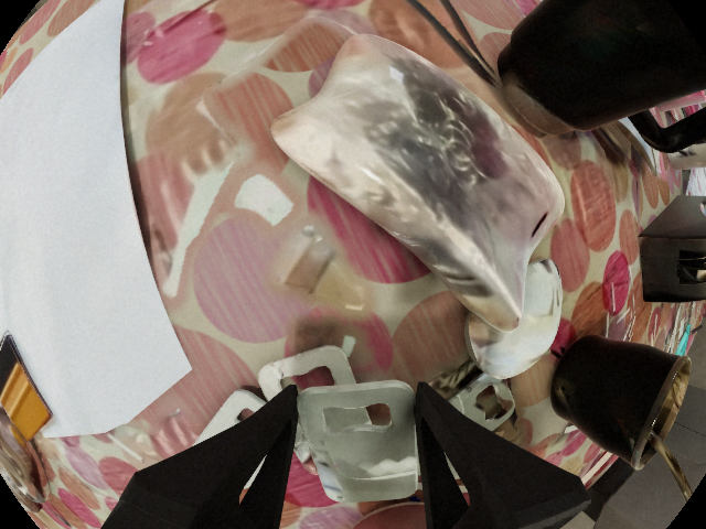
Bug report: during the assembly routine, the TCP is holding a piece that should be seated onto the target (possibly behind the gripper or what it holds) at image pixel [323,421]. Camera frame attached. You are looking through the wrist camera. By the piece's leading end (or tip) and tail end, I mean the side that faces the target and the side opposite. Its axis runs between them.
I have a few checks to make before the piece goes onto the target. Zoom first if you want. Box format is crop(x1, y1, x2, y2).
crop(120, 219, 430, 529)
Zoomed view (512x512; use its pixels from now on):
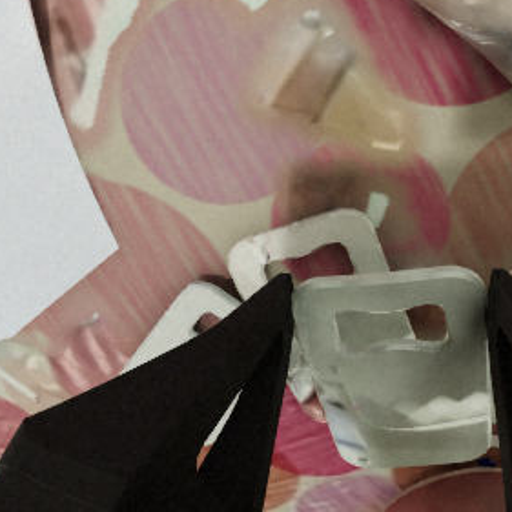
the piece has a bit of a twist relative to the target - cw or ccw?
cw
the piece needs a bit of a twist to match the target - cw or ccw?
ccw
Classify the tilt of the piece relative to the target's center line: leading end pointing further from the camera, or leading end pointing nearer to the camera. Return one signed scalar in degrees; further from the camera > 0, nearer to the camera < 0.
-7
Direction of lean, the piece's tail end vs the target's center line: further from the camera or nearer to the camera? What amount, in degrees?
further, 7 degrees
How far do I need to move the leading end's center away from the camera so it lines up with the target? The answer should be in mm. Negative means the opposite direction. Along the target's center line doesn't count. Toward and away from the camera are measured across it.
-2.3
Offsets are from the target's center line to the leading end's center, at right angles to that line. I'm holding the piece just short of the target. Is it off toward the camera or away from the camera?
It's off away from the camera.
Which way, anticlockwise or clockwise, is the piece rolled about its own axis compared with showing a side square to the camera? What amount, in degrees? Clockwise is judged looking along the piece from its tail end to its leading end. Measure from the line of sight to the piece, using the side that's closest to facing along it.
anticlockwise, 7 degrees
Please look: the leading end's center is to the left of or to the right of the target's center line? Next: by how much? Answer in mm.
right, 17.2 mm
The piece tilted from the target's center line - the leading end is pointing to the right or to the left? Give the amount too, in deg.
right, 12 degrees
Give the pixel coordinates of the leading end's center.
(402, 383)
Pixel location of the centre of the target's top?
(336, 333)
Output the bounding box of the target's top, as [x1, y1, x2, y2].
[229, 214, 431, 423]
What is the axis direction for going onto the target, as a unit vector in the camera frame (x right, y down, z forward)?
[-0.14, -0.04, 0.99]
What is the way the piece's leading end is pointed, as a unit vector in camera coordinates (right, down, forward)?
[0.04, -0.18, 0.98]
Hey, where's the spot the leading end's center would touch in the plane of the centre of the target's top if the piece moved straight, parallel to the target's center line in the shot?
(387, 330)
